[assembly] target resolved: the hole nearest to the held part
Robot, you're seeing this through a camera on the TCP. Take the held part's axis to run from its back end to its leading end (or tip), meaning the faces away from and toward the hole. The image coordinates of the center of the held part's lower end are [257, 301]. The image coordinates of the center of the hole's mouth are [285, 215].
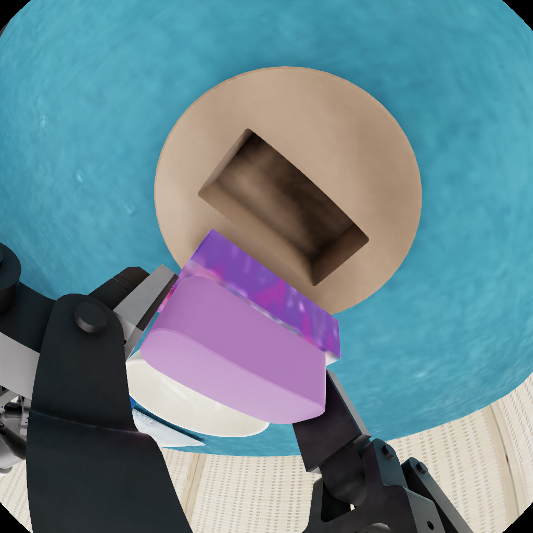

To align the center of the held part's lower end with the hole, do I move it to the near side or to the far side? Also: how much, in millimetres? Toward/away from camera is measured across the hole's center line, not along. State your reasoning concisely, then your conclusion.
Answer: Leading end at [257, 301], hole at [285, 215]
Gap along the axis ≈ 13.8 mm
Pushed straight in, it lands at [261, 281]
Its miss has a component of 70.0 px to the far side
Scale that way ≈ 2.17 px/mm
Offset = 70.0 / 2.17 = 32.3 mm
=> 32.3 mm to the near side
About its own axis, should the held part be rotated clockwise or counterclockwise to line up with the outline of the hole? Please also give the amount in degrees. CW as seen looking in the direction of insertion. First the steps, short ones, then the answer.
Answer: Across its leading end, its midline runs from [191, 256] to [312, 338]
Matched to the hole, that would run from [192, 255] to [311, 338]
So it's rolled about 1° counterclockwise
=> 1 deg clockwise
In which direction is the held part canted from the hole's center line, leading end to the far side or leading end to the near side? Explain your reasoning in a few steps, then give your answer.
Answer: Leading end at [257, 301]
30 mm back along its center line: [240, 366]
If it were straight, that would be at [243, 363]
The difference has a component of 3.6 px to the far side
At about 1.75 px/mm, that's 3.6 / 1.75 = 2.1 mm
Its back end leans asin(2.1 / 30) = 4° that way, so its leading end points to the near side
=> near side
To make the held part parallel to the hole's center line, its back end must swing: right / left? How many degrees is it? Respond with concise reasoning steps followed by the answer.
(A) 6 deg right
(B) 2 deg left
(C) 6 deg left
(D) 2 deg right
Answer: Leading end at [257, 301]
30 mm back along its center line: [240, 366]
If it were straight, that would be at [243, 363]
The difference has a component of 3.1 px left
At about 3.23 px/mm, that's 3.1 / 3.23 = 1.0 mm
Its back end leans asin(1.0 / 30) = 2° that way, so its leading end points right
=> D
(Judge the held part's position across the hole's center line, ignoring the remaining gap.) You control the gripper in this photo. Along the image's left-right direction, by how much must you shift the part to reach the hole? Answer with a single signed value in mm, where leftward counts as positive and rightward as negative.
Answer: -4.5 mm
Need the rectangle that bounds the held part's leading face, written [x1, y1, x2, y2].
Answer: [176, 227, 339, 351]
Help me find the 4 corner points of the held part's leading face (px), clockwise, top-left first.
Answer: [211, 227], [339, 321], [289, 351], [176, 279]
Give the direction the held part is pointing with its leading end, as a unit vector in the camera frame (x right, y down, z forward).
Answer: [0.15, -0.57, 0.80]
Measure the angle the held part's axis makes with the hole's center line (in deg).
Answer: 4
